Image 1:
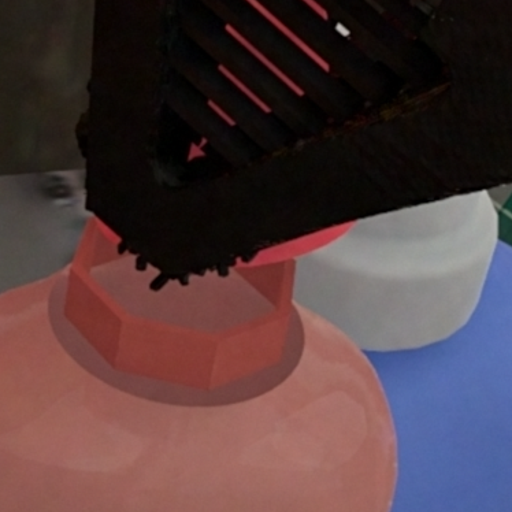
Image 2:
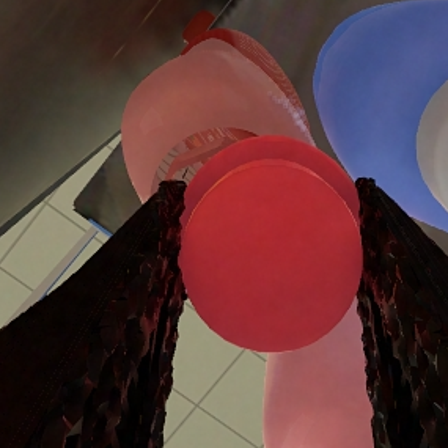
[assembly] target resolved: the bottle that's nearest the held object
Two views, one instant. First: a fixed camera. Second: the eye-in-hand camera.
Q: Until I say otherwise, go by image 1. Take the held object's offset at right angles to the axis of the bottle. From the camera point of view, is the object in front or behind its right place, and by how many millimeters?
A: Behind, 9.7 mm
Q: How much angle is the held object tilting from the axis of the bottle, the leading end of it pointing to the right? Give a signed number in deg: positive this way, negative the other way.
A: 13
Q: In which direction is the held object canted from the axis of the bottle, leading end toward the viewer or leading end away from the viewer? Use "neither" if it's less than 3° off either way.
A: toward
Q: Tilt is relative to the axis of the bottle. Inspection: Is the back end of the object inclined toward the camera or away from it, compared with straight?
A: The back end is inclined 5° away from the camera.
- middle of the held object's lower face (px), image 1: (228, 200)
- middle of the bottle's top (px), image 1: (185, 264)
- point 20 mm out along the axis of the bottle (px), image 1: (209, 133)
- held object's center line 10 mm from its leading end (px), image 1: (224, 132)
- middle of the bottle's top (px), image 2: (221, 215)
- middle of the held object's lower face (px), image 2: (271, 224)
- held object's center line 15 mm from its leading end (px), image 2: (271, 240)
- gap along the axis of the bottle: 4.8 mm
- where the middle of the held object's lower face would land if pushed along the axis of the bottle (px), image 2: (270, 214)
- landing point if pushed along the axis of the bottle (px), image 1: (222, 229)
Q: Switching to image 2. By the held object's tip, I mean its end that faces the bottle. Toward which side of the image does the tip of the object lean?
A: Right
